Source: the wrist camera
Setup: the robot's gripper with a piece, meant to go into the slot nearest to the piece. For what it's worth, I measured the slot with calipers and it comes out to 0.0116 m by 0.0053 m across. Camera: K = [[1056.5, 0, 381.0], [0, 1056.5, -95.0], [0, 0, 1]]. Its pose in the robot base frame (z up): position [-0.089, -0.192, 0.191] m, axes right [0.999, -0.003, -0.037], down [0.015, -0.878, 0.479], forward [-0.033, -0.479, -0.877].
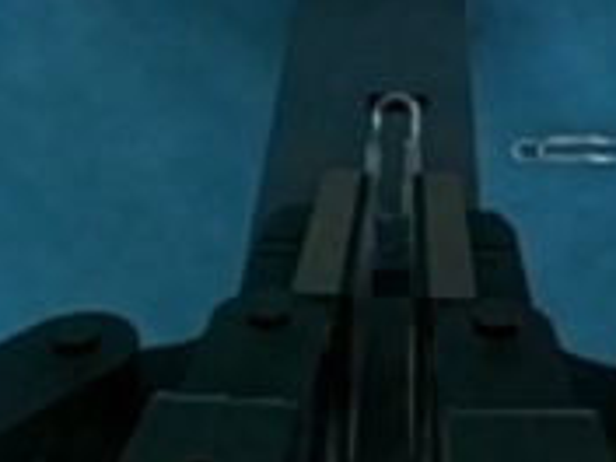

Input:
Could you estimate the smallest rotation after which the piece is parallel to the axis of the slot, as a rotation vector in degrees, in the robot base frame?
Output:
[6, 0, 0]

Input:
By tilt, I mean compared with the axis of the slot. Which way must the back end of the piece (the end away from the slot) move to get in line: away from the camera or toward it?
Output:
Toward it

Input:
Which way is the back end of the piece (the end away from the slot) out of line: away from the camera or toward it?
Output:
Away from the camera

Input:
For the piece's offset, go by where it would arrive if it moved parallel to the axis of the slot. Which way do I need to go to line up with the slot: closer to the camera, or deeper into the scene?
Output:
Closer to the camera.

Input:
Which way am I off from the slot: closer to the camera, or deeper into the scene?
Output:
Deeper into the scene.

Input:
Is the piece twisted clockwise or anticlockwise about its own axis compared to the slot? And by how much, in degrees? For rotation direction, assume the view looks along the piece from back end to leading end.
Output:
5 degrees anticlockwise

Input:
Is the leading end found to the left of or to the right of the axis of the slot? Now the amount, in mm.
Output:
0.1 mm right

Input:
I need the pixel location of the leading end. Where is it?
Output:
(391, 254)

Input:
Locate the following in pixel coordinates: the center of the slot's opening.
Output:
(390, 282)

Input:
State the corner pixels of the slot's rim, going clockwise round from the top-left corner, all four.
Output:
(352, 267), (429, 269), (429, 297), (350, 295)

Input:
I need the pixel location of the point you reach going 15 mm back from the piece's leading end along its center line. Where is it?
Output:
(392, 171)

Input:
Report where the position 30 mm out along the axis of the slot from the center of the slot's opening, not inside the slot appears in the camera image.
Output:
(390, 126)

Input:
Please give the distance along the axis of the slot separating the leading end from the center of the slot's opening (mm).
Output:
4.1

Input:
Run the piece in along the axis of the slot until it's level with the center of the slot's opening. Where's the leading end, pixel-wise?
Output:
(391, 274)

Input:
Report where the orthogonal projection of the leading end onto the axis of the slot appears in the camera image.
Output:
(390, 262)
